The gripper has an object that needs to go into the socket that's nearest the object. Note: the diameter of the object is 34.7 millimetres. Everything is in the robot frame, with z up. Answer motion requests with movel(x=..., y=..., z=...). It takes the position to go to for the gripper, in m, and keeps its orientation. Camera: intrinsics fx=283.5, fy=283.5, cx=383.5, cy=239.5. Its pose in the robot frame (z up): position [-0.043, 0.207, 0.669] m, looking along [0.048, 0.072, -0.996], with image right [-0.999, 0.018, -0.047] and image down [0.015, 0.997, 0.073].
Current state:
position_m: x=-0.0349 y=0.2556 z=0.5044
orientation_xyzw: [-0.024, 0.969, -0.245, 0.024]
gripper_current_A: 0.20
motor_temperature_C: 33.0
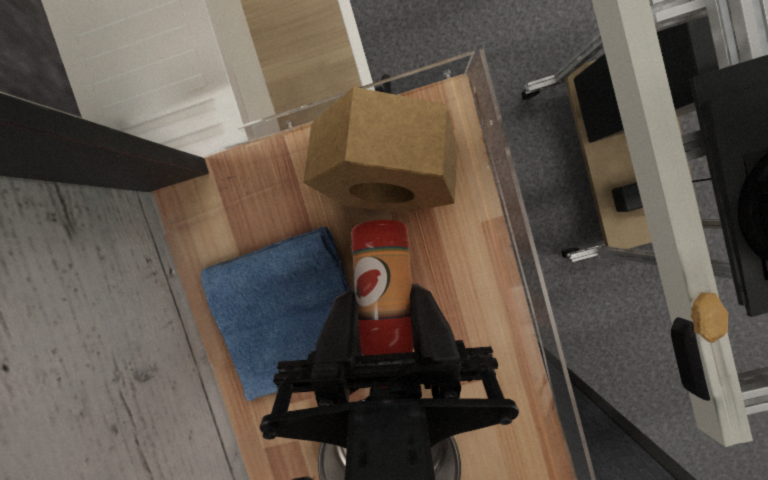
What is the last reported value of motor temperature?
33.0 C
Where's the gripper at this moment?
x=-0.0349 y=0.2556 z=0.5044
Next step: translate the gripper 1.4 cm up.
movel(x=-0.0349, y=0.2556, z=0.5184)
